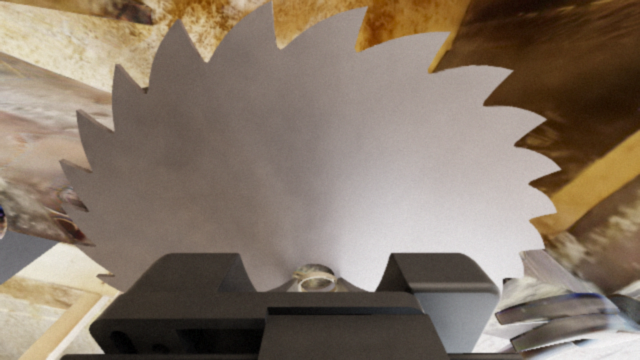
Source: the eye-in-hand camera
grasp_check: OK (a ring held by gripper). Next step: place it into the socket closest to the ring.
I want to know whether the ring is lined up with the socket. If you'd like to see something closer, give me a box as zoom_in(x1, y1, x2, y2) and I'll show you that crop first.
zoom_in(270, 230, 370, 330)
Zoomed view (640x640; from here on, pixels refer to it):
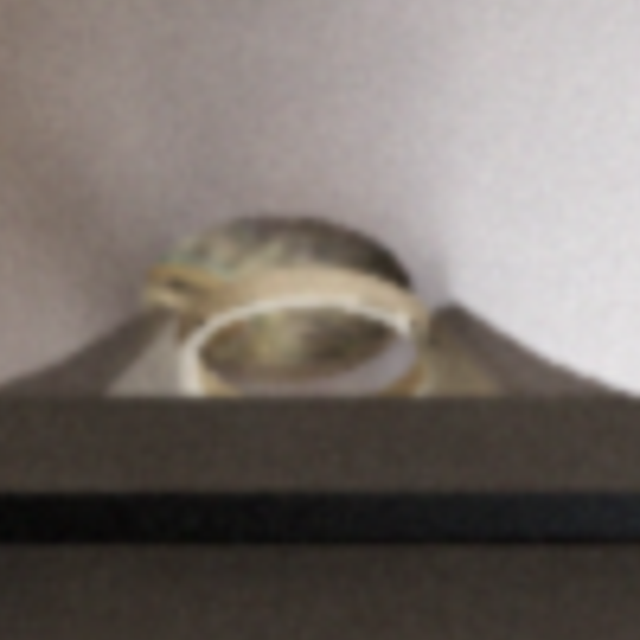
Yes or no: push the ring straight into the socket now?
No. Swing the ring's tail end 3 degrees nearer to the camera, pivoting on its leading end. Shift the ring 3.3 mm to the left and 5.0 mm nearer to the camera. Then guide it straight in.
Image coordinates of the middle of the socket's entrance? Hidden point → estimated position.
(278, 303)
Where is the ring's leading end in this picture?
(307, 343)
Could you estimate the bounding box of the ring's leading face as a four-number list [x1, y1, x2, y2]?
[174, 266, 441, 412]
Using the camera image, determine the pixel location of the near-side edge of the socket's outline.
(278, 214)
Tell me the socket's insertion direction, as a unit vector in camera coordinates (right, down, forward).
[-0.01, -0.51, 0.86]
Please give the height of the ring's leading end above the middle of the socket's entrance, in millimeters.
1.6
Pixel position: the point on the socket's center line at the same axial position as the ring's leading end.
(278, 317)
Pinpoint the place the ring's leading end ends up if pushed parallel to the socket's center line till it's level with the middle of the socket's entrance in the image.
(307, 330)
